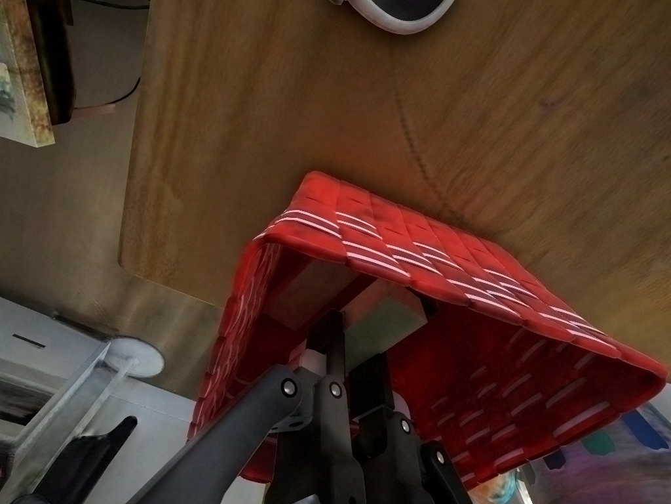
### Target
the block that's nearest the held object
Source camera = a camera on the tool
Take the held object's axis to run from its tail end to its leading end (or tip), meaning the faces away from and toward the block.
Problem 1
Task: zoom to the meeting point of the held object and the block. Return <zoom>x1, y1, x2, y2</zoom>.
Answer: <zoom>180, 160, 500, 480</zoom>
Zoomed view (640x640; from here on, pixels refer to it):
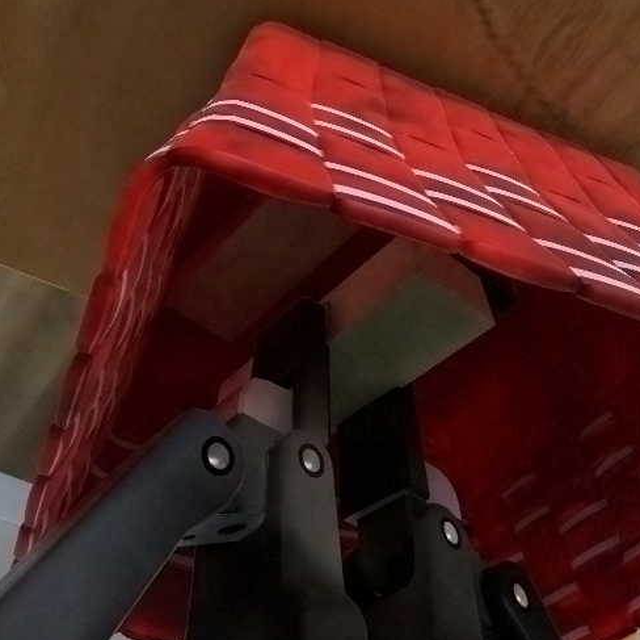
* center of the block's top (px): (271, 254)
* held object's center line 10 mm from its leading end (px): (339, 366)
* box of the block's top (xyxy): [161, 138, 399, 344]
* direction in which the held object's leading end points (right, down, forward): [0.03, -0.55, 0.84]
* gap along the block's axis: 18.2 mm
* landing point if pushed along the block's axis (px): (338, 286)
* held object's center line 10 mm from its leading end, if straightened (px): (339, 365)
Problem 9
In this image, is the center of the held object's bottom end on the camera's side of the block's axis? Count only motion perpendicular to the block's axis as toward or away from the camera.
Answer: no
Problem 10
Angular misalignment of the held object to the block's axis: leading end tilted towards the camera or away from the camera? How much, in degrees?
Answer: 1° towards
